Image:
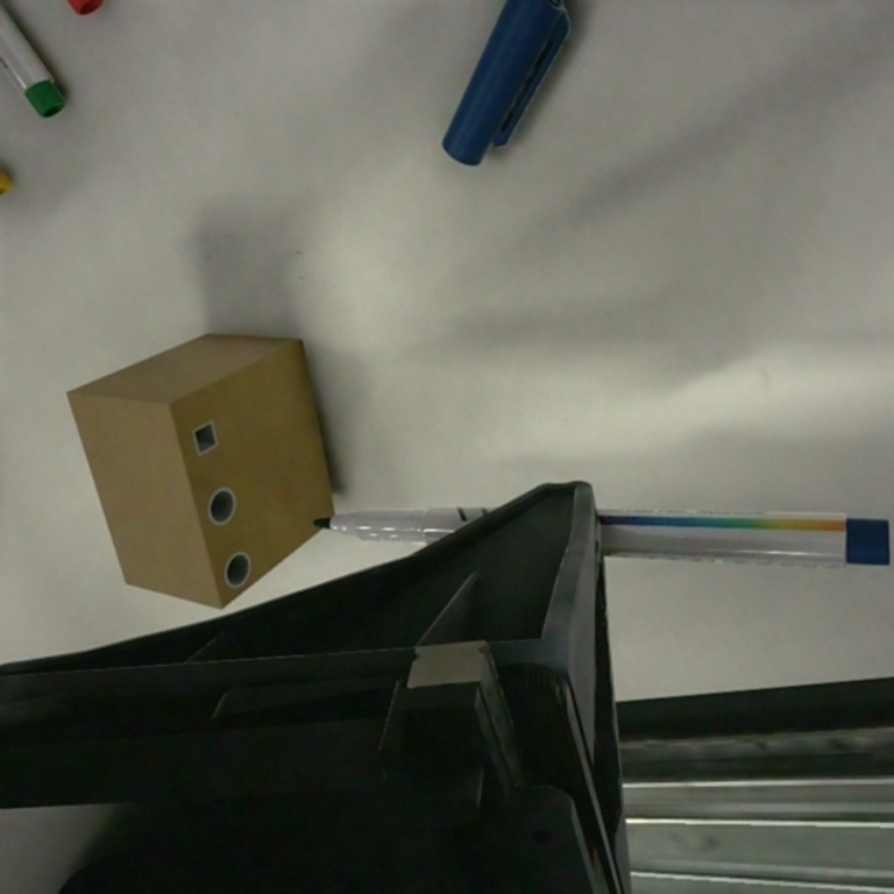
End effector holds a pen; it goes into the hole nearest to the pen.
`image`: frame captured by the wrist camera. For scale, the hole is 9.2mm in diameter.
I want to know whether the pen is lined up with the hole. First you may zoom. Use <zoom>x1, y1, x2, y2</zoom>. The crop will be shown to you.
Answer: <zoom>140, 310, 460, 630</zoom>
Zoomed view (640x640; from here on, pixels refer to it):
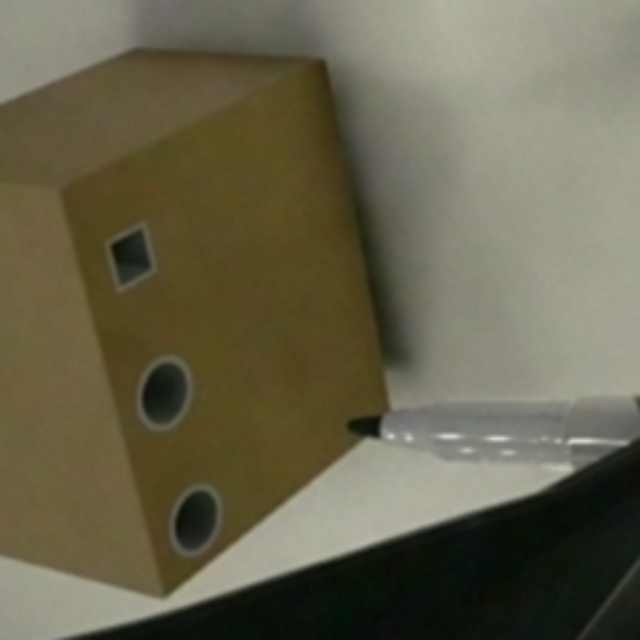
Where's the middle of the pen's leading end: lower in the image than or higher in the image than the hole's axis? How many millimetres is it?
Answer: higher, 0.2 mm
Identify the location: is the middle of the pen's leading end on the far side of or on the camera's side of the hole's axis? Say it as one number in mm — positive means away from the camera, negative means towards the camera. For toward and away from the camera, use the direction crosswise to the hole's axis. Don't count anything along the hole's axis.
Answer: -2.2
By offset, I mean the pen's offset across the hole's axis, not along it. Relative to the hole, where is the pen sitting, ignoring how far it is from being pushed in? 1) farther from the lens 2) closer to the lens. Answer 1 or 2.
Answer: 2
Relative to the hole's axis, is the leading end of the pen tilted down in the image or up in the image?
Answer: down
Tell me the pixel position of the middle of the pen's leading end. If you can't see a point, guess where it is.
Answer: (347, 426)
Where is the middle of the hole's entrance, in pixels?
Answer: (165, 393)
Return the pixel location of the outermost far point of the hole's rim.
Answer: (186, 397)
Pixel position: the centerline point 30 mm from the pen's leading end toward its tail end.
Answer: (540, 432)
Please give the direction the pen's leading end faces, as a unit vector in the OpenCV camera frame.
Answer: [-0.88, 0.02, 0.47]
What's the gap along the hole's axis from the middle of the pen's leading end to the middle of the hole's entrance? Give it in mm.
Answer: 34.8 mm
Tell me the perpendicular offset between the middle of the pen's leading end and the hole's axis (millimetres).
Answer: 2.2 mm
